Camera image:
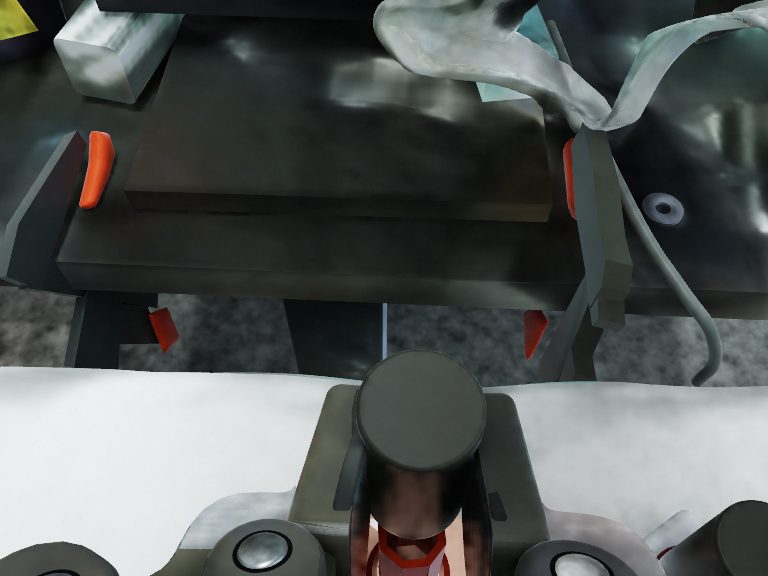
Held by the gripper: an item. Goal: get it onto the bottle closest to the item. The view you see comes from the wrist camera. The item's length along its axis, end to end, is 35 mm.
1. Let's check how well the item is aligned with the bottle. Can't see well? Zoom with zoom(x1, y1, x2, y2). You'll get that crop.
zoom(300, 336, 540, 576)
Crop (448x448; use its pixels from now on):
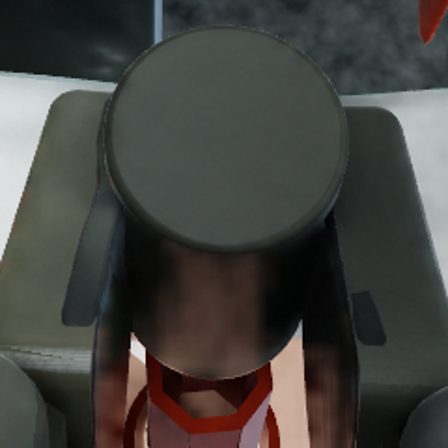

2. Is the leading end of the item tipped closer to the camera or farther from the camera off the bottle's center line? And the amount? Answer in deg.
farther, 1°

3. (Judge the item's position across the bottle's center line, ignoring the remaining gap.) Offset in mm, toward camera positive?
-4 mm

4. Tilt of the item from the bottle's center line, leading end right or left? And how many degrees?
0°

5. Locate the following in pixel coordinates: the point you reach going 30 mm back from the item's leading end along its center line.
(223, 156)

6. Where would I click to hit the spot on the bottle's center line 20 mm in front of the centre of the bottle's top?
(215, 302)

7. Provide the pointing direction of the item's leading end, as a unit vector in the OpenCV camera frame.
[0.01, 0.54, 0.84]

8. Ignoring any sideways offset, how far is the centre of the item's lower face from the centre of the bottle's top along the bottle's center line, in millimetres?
Unclear when looking along the axis: roughly 1 to 15 mm. A side view would settle it.

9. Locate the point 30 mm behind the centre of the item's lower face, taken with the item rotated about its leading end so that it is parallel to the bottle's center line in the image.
(225, 149)

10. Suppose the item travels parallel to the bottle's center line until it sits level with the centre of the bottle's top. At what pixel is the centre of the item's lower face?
(209, 322)
